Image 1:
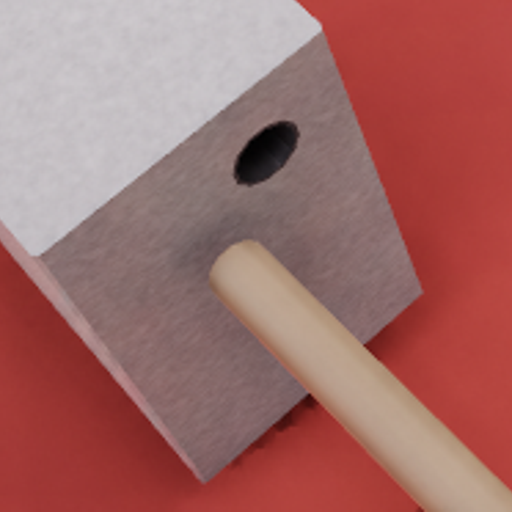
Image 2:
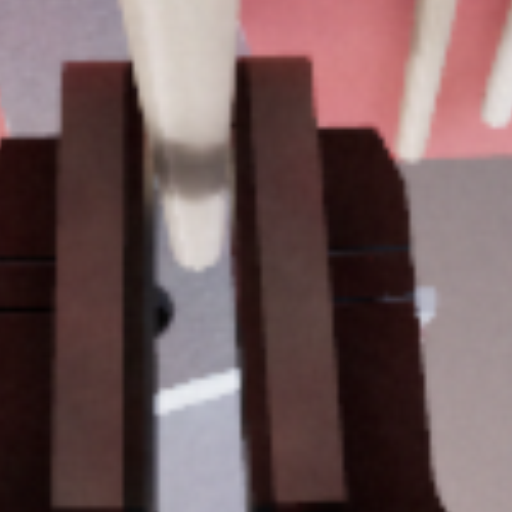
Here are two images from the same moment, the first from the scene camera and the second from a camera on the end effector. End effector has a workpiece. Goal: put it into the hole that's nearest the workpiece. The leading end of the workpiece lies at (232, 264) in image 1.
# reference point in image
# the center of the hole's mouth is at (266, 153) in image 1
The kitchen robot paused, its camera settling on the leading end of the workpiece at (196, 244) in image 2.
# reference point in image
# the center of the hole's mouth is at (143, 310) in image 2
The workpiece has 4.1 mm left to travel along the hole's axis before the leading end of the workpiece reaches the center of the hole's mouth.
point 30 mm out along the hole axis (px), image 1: (457, 346)
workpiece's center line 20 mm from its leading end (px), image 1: (356, 389)
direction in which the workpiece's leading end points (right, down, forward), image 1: [-0.67, -0.51, 0.54]
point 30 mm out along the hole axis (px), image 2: (134, 281)
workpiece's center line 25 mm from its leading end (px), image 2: (195, 222)
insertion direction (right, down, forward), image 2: [-0.05, 0.13, 0.99]
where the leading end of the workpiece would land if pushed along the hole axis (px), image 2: (197, 249)
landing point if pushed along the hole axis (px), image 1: (209, 239)

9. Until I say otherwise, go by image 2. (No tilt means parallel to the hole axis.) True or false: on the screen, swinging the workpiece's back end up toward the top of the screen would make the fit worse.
False

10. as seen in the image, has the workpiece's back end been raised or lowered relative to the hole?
it's been lowered.

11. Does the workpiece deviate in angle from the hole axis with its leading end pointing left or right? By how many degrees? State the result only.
0 deg

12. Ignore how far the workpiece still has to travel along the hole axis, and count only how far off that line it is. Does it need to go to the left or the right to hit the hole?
left

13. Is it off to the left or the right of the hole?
right

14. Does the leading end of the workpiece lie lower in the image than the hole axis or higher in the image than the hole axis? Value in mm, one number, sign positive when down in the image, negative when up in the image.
-8.4

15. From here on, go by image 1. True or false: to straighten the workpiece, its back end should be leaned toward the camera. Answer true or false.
false

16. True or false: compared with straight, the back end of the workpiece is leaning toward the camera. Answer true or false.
true
